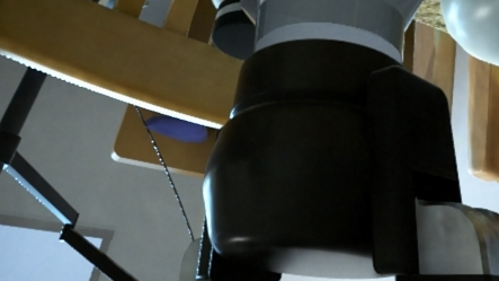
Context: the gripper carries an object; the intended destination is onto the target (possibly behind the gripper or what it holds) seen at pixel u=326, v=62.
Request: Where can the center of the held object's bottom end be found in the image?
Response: (326, 83)
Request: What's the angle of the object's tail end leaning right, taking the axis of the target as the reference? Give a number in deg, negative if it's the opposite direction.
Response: 0.0
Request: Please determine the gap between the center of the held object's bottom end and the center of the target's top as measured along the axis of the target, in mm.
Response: 6.4
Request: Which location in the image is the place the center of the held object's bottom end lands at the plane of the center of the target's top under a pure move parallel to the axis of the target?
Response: (328, 62)
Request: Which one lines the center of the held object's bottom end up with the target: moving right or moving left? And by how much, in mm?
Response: 0.4 mm left
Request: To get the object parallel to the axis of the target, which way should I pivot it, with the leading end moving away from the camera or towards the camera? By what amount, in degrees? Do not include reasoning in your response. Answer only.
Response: 3.8° towards
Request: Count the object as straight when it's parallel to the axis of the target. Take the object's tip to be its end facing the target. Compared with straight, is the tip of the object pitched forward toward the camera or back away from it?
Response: The tip is pitched back away from the camera.
